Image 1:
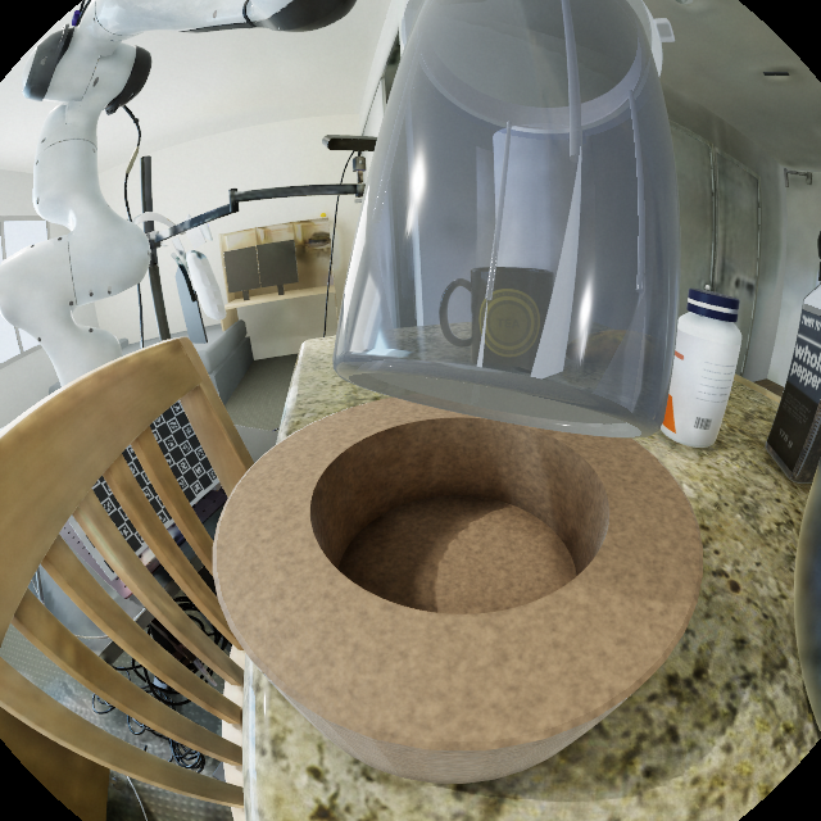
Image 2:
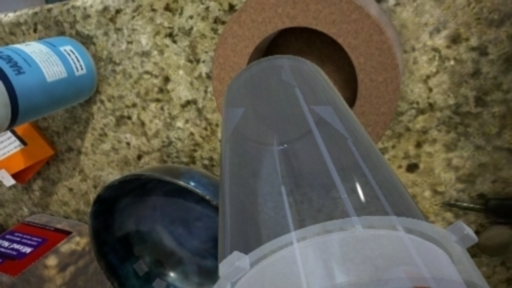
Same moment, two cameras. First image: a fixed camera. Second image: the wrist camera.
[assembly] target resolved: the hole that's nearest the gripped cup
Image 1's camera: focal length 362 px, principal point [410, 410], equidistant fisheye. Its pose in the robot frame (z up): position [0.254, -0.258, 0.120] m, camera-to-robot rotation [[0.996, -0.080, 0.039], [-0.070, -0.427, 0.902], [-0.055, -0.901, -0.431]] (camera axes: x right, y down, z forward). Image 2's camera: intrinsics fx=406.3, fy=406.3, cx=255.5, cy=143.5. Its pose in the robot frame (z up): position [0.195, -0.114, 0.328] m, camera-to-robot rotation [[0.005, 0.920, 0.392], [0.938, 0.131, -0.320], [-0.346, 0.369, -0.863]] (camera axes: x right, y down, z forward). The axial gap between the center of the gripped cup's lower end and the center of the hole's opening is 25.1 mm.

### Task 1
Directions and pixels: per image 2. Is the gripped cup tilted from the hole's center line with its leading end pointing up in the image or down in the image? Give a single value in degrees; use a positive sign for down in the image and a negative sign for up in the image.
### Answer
-16
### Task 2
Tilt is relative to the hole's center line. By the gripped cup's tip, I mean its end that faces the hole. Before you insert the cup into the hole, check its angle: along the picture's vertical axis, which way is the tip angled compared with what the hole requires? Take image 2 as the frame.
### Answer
Up
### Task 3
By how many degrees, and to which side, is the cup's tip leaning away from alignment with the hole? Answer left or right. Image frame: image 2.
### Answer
27 degrees, left
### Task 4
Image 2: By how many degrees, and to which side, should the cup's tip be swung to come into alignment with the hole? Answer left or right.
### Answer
27 degrees, right
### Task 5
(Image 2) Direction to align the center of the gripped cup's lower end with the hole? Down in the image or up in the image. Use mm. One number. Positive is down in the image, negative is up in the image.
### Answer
-5.9
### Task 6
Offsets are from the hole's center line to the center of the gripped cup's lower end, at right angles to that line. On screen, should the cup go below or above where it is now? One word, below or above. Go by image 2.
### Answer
above
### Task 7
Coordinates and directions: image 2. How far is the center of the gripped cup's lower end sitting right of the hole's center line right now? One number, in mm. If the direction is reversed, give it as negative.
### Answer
-7.2
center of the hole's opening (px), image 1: [460, 485]
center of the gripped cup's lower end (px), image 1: [494, 410]
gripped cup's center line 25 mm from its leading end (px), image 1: [511, 304]
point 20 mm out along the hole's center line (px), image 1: [461, 419]
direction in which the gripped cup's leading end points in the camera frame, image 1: [-0.20, 0.98, -0.05]
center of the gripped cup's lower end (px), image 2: [277, 104]
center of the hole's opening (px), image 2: [298, 86]
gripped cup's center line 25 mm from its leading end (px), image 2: [284, 127]
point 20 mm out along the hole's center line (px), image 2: [290, 94]
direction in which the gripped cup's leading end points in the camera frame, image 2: [-0.13, -0.63, 0.77]
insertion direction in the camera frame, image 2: [0.35, -0.37, 0.86]
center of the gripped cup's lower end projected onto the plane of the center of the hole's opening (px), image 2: [288, 93]
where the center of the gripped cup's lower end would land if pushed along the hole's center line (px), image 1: [488, 499]
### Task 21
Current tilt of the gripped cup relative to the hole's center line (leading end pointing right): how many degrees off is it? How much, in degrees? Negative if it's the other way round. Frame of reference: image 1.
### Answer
-9
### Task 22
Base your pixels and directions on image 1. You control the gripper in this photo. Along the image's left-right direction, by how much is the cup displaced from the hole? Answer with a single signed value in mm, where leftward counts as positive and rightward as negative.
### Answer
-7.5 mm
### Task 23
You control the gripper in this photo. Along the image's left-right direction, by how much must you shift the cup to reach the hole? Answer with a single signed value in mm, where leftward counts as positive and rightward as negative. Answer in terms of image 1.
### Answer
+7.5 mm
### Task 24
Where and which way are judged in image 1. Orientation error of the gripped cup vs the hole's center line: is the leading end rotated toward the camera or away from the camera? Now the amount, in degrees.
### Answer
30° toward
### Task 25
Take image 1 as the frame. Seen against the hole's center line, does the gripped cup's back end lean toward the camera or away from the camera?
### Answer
away
